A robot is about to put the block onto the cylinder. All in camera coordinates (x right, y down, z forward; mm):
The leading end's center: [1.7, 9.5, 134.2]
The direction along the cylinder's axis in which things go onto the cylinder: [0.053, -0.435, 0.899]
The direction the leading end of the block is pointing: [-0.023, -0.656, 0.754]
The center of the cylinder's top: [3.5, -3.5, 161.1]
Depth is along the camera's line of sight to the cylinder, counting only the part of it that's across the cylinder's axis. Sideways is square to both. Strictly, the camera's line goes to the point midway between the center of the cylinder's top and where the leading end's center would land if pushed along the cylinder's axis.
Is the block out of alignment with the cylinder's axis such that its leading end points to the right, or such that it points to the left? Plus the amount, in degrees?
left, 5°
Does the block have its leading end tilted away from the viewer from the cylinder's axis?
no
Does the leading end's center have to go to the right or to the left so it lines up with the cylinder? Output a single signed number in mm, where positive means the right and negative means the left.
0.2
